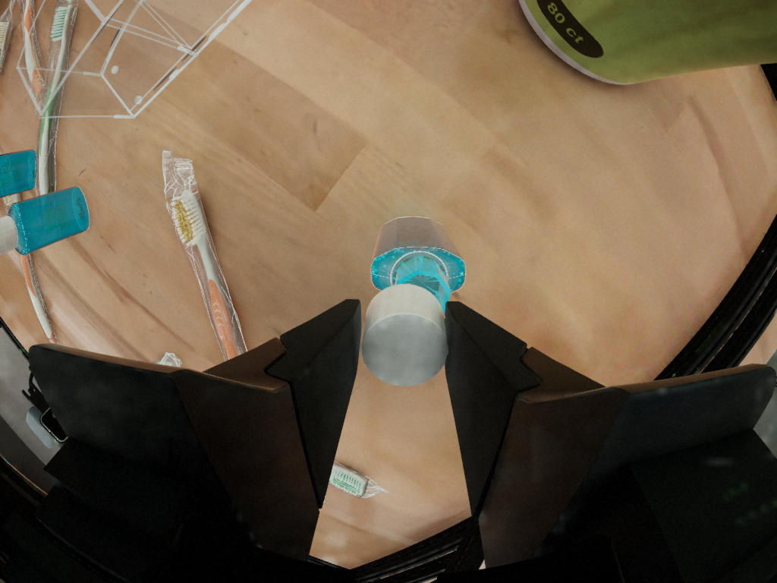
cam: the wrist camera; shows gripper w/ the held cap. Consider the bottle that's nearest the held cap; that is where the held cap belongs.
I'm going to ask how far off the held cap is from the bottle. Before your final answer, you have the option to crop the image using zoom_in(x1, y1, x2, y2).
zoom_in(310, 250, 450, 390)
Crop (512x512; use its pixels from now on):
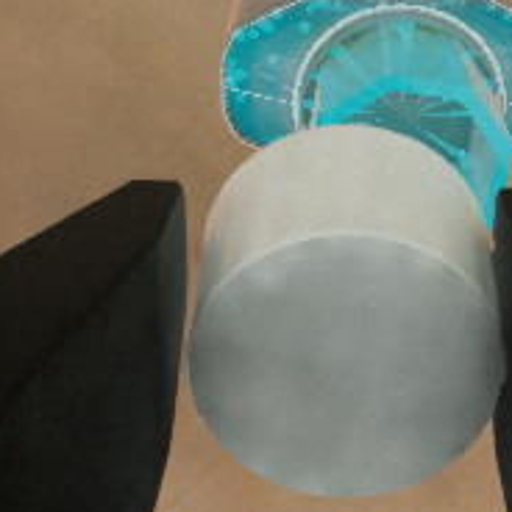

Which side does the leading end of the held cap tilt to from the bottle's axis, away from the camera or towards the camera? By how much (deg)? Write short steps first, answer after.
Leading end at [346, 254]
10 mm back along its center line: [346, 316]
If it were straight, that would be at [346, 316]
The difference has a component of 0.4 px away from the camera
At about 11.67 px/mm, that's 0.4 / 11.67 = 0.0 mm
Its back end leans asin(0.0 / 10) = 0° that way
Final answer: 0°

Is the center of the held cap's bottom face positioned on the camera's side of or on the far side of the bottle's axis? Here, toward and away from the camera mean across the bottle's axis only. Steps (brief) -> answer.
Leading end at [346, 254], bottle at [409, 171]
Gap along the axis ≈ 6.4 mm
Pushed straight on, it lands at [345, 220]
Its miss has a component of 44.1 px away from the camera
Scale that way ≈ 10.68 px/mm
Offset = 44.1 / 10.68 = 4.1 mm
Final answer: far side
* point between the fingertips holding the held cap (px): [349, 262]
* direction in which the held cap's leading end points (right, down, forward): [0.04, -0.38, 0.92]
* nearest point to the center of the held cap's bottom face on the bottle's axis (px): [413, 203]
